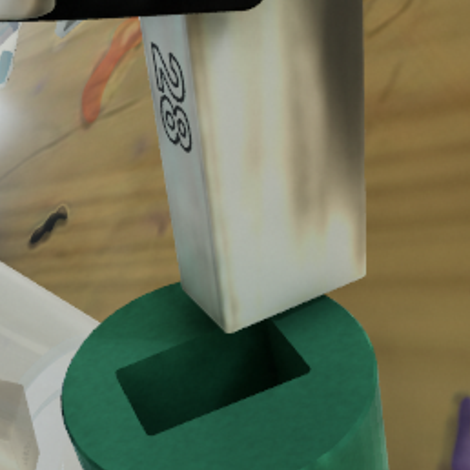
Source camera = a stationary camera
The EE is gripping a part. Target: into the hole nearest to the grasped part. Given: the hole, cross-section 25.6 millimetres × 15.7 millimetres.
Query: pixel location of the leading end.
[271, 284]
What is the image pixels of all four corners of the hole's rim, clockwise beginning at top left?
[113, 371], [263, 310], [313, 371], [147, 437]
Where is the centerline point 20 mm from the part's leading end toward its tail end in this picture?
[262, 177]
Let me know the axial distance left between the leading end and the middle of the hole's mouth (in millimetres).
1.3
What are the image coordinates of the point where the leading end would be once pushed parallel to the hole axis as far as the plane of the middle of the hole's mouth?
[272, 290]
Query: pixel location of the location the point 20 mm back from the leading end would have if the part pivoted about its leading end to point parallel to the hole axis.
[251, 182]
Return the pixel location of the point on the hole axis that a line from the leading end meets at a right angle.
[206, 365]
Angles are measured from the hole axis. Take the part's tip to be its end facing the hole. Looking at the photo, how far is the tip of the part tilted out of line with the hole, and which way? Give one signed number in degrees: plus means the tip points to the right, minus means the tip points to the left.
-4.5°
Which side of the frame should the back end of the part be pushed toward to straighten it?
Left
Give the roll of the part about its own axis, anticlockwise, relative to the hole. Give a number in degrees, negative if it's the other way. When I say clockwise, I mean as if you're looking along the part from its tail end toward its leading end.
6.5
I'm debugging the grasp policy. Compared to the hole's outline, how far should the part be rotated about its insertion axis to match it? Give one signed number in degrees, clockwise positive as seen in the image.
6.5°
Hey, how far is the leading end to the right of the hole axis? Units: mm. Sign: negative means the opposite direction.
12.1
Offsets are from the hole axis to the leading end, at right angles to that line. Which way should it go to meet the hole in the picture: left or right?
Left
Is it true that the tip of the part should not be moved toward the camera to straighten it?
Yes
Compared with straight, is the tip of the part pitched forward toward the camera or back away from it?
The tip is pitched forward toward the camera.
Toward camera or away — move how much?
15.6 mm toward the camera.
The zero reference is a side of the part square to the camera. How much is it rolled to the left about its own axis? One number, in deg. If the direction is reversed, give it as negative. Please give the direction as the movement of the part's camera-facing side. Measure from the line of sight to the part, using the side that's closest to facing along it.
-30.0
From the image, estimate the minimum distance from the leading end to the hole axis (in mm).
19.8
